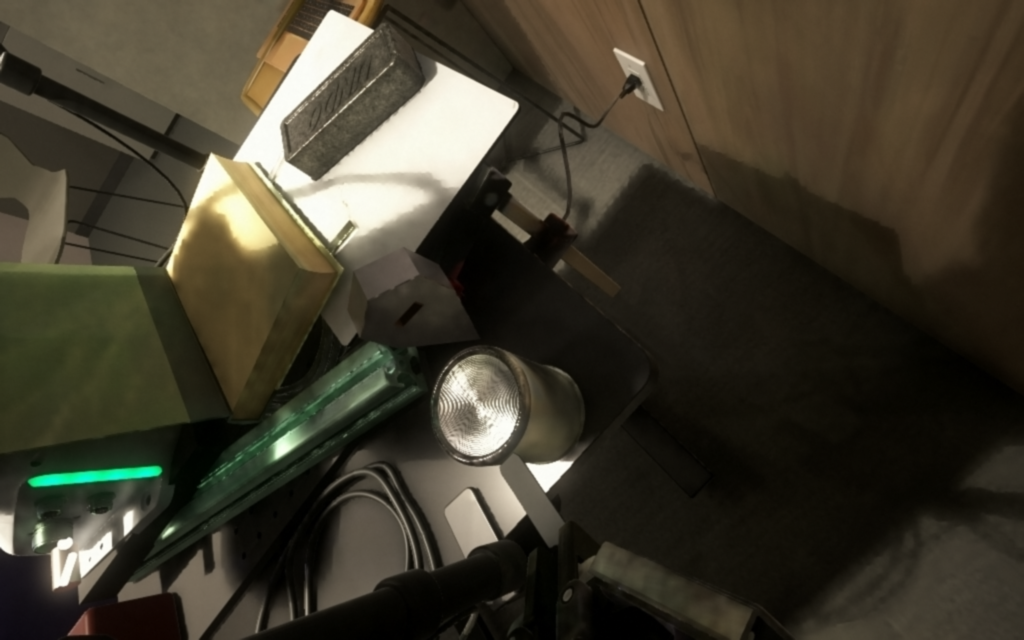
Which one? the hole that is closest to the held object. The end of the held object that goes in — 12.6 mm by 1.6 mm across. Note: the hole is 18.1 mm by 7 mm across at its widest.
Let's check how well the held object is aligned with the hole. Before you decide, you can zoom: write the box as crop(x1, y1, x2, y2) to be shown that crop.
crop(310, 220, 680, 590)
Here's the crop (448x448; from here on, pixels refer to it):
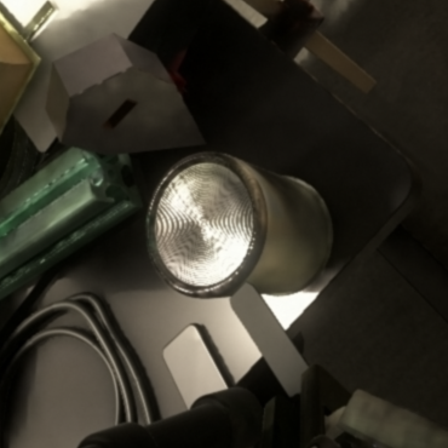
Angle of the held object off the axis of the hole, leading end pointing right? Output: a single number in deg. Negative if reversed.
-5
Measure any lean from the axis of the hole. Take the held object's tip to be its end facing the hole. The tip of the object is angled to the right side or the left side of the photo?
It is angled to the left side.
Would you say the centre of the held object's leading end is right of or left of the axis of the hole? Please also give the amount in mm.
8.0 mm right
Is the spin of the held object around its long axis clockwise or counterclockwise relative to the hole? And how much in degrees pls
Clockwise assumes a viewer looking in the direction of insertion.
3 deg clockwise
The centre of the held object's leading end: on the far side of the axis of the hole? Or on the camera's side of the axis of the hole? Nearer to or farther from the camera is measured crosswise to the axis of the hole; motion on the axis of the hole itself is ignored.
camera's side
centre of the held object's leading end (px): (238, 290)
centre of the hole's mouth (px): (119, 114)
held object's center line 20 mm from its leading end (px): (268, 333)
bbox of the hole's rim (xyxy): [102, 100, 136, 128]
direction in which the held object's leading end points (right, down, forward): [-0.56, -0.64, 0.52]
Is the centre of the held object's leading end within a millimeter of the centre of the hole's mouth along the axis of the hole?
no
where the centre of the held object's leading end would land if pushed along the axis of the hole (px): (131, 100)
